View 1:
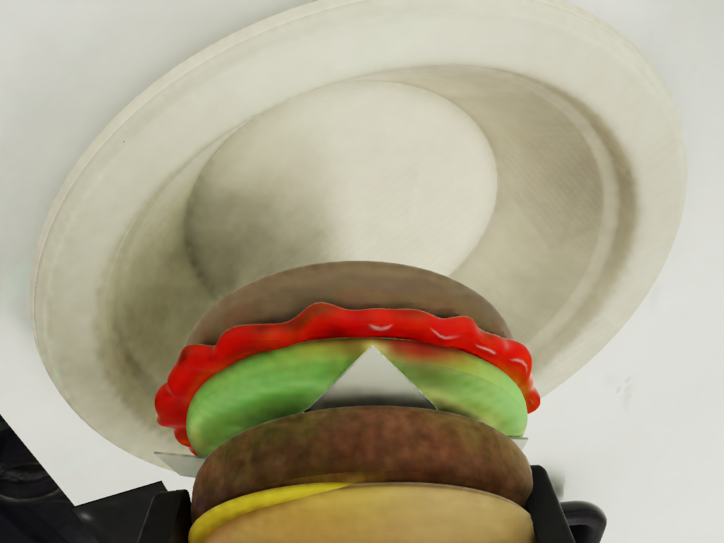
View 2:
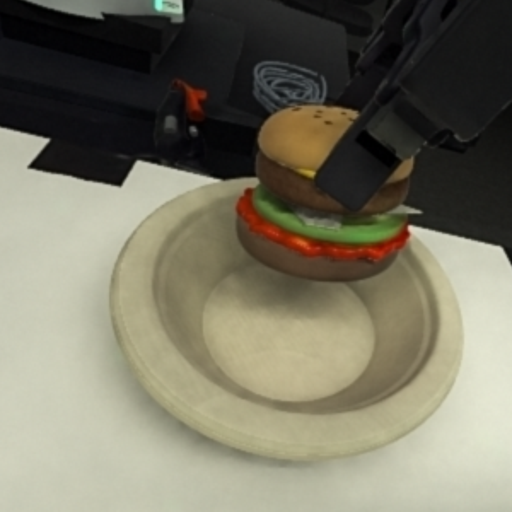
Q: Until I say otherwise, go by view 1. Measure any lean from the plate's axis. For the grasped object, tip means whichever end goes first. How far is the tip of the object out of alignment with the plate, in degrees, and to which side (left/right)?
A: 14 degrees, right
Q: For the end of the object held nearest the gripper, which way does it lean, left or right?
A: left
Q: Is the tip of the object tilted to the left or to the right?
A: The tip is tilted to the right.
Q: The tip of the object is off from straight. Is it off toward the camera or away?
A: toward
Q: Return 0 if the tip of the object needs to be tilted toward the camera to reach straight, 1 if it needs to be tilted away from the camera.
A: 1
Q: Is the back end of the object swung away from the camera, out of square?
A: Yes
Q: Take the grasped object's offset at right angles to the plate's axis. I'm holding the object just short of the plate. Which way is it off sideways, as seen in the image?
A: Left.
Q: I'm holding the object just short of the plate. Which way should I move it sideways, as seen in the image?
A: Right.
